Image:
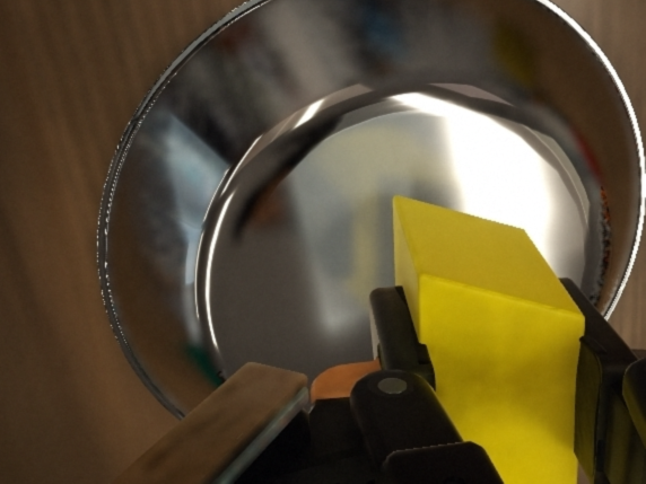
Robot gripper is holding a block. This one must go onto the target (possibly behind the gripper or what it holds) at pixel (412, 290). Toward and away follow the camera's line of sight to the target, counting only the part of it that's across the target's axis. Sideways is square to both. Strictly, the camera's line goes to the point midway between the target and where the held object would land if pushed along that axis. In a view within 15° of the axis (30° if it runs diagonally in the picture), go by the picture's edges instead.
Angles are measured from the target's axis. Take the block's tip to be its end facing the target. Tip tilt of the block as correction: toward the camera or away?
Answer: As correction, the tip should be tilted 8.7° toward the camera.
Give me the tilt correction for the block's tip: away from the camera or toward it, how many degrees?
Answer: Toward the camera, 8.7°
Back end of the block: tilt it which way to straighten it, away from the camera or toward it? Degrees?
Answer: Away from the camera, 8.7°
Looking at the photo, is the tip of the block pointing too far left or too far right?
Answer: It's pointing too far right.
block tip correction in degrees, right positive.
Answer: -6.8
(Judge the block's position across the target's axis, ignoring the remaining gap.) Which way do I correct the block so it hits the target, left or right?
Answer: left
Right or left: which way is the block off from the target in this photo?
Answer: It's off to the right.
